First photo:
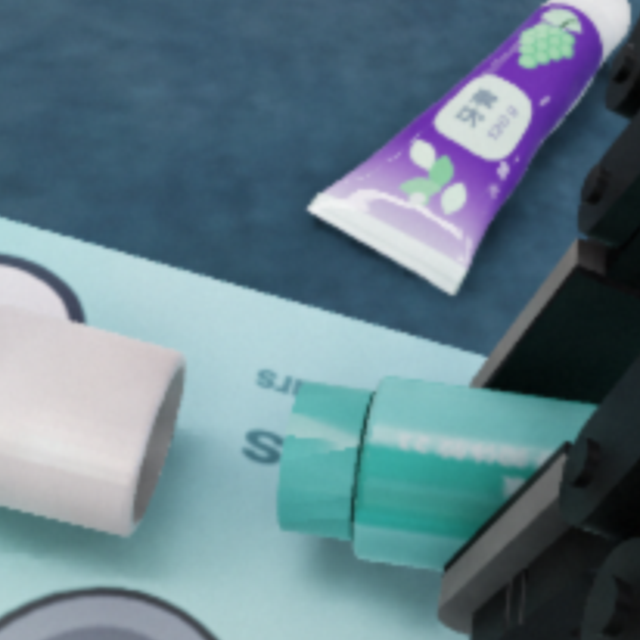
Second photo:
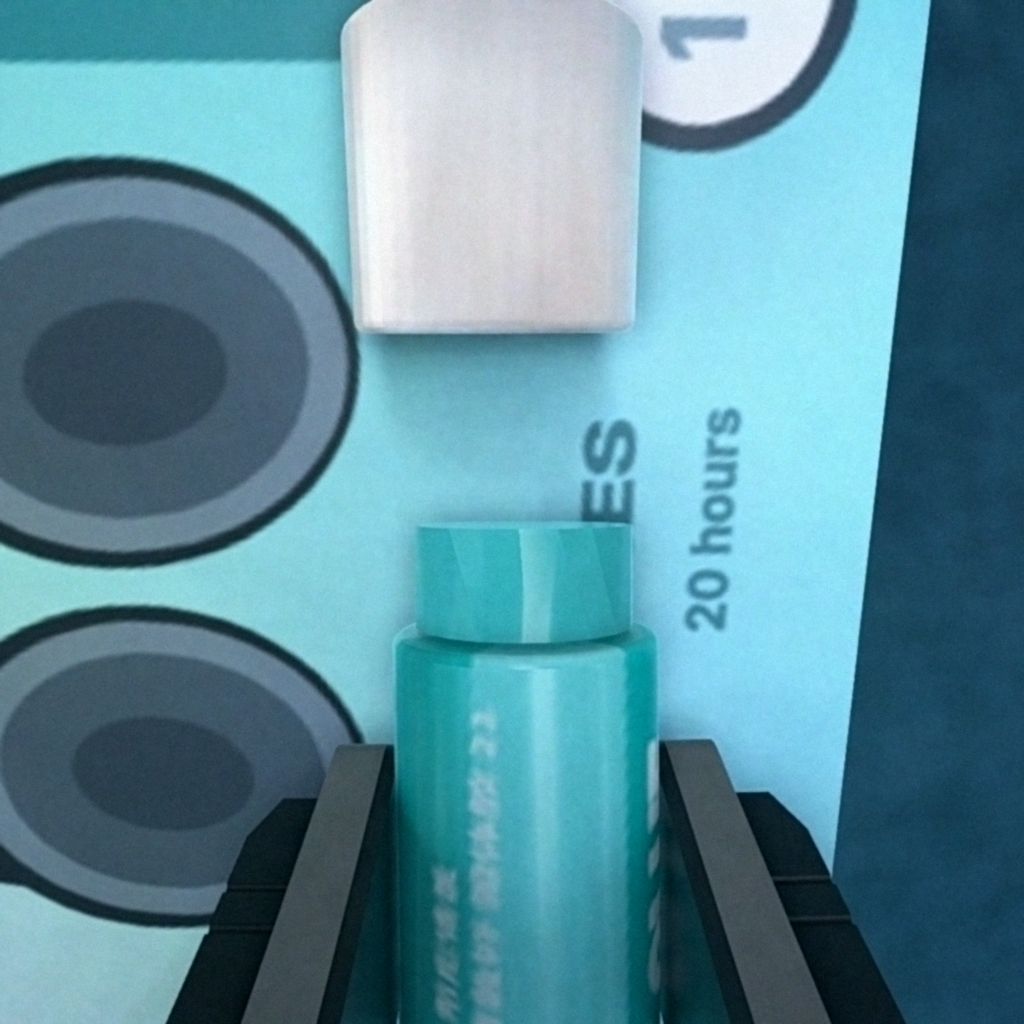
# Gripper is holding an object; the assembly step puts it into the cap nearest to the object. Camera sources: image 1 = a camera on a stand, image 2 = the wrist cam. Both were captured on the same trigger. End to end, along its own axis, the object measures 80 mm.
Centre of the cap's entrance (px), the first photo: [159, 444]
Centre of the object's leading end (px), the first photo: [295, 455]
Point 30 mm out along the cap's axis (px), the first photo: [372, 500]
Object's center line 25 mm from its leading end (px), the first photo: [474, 480]
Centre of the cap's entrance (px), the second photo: [494, 332]
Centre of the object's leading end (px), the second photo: [523, 523]
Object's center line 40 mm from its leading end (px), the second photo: [528, 930]
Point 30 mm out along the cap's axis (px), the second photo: [496, 632]
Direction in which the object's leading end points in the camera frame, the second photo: [-0.01, -1.00, -0.03]
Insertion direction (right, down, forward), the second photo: [0.00, -0.97, -0.23]
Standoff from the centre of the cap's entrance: 18.0 mm
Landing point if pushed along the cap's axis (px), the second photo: [523, 332]
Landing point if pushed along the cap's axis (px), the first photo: [166, 421]
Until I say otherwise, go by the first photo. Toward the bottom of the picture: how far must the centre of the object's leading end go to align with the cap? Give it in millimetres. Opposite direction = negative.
3.3
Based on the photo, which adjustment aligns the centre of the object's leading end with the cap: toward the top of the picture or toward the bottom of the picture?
Down
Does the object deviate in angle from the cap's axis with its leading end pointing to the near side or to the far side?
Far side
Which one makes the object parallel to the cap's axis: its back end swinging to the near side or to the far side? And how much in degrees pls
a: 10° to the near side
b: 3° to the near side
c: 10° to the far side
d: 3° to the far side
c
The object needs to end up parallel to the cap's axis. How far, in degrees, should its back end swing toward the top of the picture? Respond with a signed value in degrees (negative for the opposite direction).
-7
